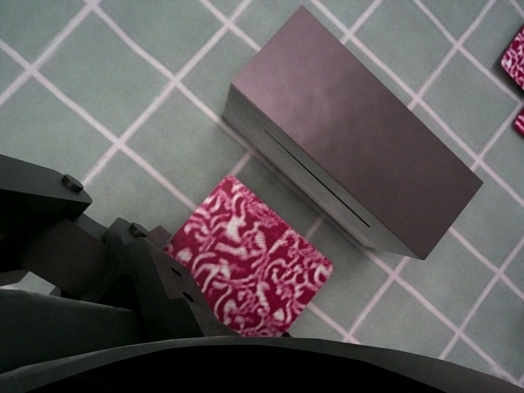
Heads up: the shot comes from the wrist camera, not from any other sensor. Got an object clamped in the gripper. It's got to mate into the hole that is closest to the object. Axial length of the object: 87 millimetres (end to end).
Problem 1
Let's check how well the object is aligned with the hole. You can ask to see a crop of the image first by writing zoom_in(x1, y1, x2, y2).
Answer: zoom_in(170, 80, 440, 350)
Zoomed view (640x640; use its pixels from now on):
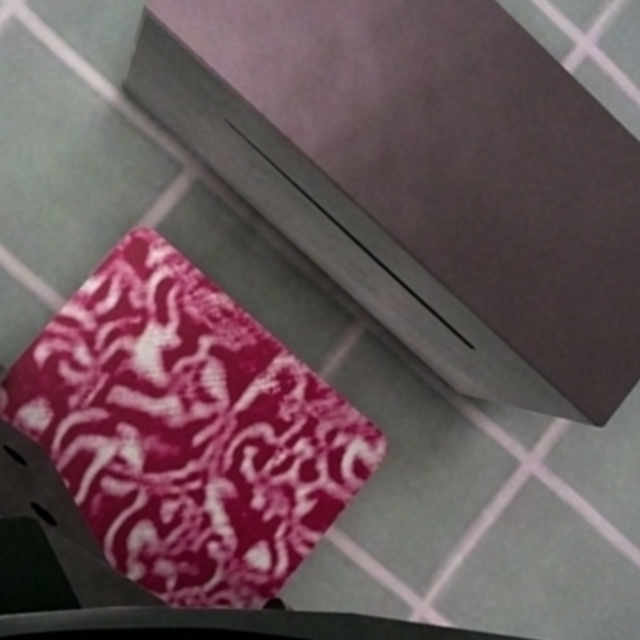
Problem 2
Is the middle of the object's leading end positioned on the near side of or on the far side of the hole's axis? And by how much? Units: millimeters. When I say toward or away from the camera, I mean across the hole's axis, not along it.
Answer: 2 mm to the near side
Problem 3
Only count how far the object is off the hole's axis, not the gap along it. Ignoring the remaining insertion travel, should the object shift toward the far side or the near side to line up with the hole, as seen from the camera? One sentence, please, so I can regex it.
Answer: It should shift toward the far side.
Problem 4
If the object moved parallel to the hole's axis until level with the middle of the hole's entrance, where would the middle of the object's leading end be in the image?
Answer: (353, 235)
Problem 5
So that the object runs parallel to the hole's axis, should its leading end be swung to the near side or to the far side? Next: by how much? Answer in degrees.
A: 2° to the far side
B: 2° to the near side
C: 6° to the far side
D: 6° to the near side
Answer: B
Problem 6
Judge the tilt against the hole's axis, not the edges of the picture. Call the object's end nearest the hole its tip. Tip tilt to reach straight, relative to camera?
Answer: 2° toward the camera.
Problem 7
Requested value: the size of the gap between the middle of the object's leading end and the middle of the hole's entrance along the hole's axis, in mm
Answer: 22
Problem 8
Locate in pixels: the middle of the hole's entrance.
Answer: (351, 237)
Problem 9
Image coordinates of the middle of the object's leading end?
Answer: (271, 333)
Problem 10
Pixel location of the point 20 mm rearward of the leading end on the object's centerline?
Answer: (192, 428)
